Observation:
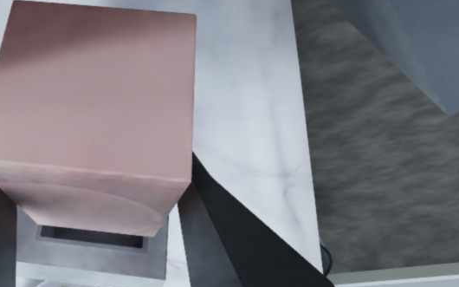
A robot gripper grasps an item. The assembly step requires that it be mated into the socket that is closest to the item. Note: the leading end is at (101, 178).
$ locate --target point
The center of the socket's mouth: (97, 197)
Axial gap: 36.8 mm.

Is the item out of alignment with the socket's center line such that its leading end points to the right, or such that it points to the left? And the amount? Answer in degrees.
left, 1°
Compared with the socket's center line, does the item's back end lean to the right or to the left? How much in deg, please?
right, 1°
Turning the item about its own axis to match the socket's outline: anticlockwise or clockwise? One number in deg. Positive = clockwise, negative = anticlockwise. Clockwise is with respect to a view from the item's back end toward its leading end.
1
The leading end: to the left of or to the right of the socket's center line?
right
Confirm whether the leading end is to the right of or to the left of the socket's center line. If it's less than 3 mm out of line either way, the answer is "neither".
right
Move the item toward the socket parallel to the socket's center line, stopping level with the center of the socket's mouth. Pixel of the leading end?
(105, 204)
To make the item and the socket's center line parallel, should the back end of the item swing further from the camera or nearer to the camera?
further
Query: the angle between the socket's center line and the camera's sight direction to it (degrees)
24°
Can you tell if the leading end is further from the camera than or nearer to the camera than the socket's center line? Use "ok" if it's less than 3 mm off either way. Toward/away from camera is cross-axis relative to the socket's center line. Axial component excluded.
nearer
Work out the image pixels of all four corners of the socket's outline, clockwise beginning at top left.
(59, 153), (149, 161), (142, 248), (39, 236)
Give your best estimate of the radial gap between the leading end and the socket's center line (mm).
6.8 mm
